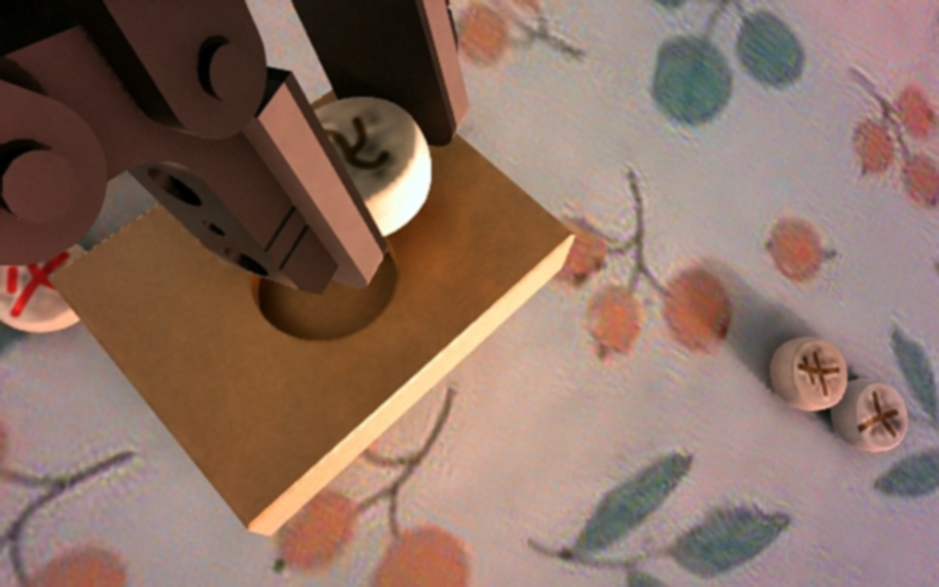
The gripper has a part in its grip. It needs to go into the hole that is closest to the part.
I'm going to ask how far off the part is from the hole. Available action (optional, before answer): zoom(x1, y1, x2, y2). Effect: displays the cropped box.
zoom(200, 40, 570, 410)
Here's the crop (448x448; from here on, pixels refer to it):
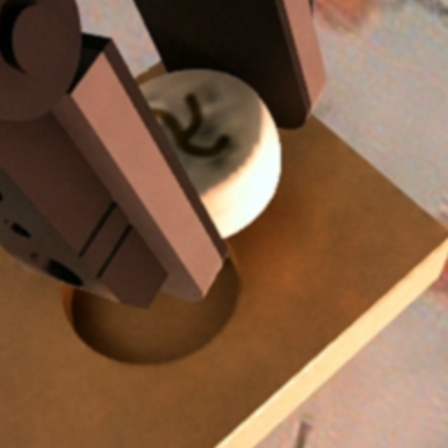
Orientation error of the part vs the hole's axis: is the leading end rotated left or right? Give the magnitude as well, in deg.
10° right
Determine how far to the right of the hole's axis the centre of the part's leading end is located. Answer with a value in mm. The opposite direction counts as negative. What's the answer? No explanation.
+10
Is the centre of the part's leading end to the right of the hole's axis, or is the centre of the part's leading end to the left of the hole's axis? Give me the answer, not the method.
right
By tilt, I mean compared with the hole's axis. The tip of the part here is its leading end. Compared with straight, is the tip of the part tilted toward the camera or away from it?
The tip is tilted 8° toward the camera.
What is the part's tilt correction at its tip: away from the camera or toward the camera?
The tip needs 8° away from the camera.
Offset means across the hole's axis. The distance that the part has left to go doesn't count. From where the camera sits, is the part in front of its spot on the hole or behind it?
behind
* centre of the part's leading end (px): (200, 180)
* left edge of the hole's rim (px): (62, 303)
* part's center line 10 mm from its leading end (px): (178, 131)
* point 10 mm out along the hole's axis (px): (140, 250)
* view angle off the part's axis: 42°
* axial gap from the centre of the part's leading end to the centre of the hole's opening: 15 mm
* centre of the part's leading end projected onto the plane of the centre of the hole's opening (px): (209, 233)
